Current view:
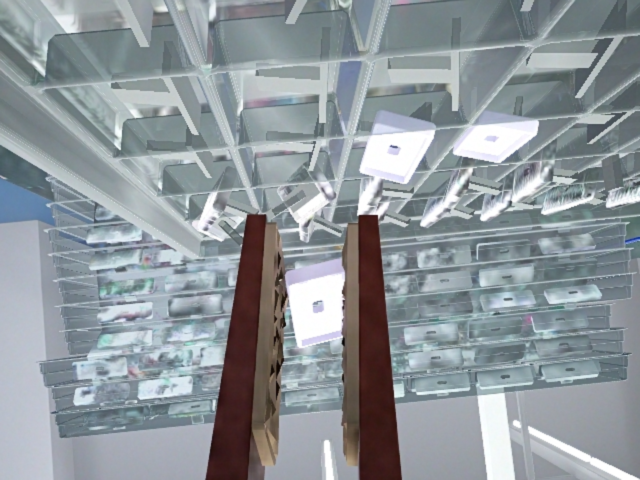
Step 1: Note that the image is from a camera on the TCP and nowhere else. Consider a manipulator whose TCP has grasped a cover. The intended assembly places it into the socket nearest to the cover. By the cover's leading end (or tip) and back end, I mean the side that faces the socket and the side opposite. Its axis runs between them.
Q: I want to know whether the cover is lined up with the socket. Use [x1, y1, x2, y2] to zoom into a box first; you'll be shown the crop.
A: [110, 90, 440, 420]
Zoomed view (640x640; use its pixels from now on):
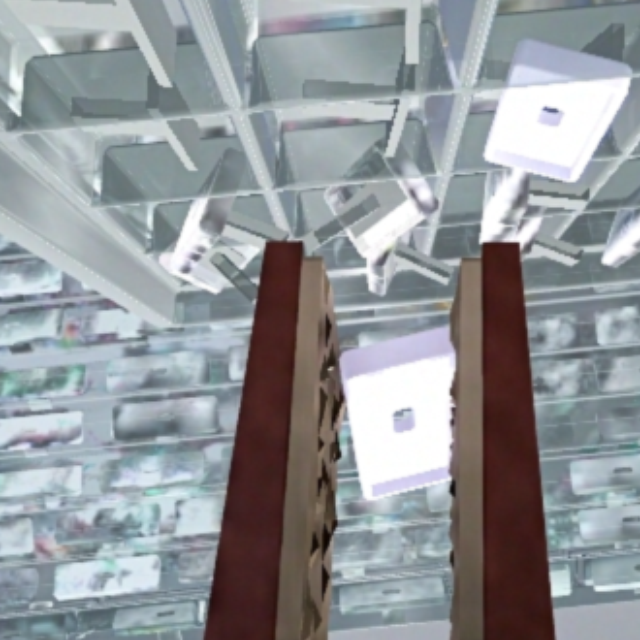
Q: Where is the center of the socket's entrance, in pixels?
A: (354, 147)
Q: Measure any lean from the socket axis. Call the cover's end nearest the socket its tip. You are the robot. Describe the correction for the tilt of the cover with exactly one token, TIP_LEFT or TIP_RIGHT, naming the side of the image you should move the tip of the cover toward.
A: TIP_RIGHT
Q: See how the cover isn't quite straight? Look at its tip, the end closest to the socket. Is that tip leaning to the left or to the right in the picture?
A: Left
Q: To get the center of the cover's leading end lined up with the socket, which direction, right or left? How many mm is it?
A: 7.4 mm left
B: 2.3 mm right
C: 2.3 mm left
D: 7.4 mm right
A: C
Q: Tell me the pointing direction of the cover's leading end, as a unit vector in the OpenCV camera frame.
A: [-0.25, -0.85, 0.47]
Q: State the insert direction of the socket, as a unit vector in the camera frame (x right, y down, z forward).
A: [-0.10, -0.99, 0.11]
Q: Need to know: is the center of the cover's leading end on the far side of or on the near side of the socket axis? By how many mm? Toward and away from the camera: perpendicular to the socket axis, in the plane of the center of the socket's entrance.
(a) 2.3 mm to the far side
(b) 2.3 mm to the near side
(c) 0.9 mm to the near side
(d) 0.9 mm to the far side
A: a
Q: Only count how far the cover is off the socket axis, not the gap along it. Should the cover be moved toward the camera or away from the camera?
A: toward the camera
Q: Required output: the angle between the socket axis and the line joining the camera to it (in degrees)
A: 78°
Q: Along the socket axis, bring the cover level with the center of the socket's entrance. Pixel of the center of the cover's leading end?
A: (374, 149)
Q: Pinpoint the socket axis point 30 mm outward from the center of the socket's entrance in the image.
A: (380, 411)
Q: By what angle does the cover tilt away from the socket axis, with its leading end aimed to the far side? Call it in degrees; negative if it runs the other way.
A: 22
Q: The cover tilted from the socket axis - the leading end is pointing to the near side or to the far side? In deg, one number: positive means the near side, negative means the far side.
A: -22
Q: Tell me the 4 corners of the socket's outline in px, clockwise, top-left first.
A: (245, 114), (457, 94), (440, 173), (274, 189)
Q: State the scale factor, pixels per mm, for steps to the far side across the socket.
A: 1.8
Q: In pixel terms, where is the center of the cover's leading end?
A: (400, 407)
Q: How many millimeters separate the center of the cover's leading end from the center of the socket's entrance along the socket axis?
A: 29.8 mm
